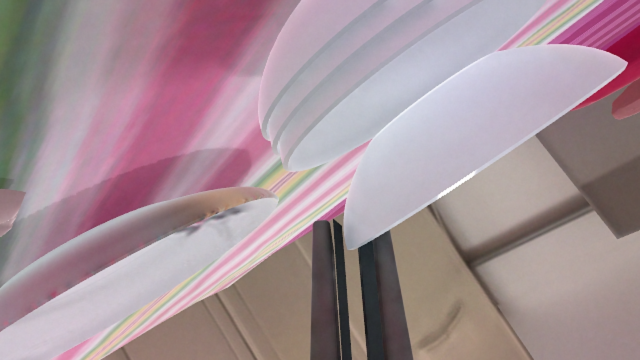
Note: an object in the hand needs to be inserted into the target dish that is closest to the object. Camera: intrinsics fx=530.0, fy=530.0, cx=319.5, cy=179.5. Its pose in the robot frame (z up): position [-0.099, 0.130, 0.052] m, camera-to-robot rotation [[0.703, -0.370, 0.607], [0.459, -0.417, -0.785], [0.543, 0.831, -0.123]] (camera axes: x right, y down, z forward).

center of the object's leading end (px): [432, 101]
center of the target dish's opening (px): [416, 84]
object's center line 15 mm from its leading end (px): [466, 149]
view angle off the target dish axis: 80 degrees
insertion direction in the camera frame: [-0.54, -0.83, 0.12]
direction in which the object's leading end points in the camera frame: [-0.56, -0.82, 0.11]
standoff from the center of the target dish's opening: 5.2 mm
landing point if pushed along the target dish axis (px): [420, 84]
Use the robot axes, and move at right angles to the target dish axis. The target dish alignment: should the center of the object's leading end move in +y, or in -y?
+y
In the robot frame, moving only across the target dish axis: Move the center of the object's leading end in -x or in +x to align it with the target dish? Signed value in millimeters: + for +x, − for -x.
-3.8
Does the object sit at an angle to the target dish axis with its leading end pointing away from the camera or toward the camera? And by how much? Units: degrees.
toward, 1 degree
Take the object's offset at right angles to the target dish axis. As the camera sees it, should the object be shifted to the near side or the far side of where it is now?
the near side
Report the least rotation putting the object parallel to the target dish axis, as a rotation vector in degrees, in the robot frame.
[0, -1, 0]
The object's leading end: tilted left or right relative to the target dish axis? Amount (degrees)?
left, 1 degree
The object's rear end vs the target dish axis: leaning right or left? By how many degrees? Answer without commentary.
right, 1 degree
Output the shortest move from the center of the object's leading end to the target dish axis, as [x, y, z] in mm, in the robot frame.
[-3.8, 2.0, 0.0]
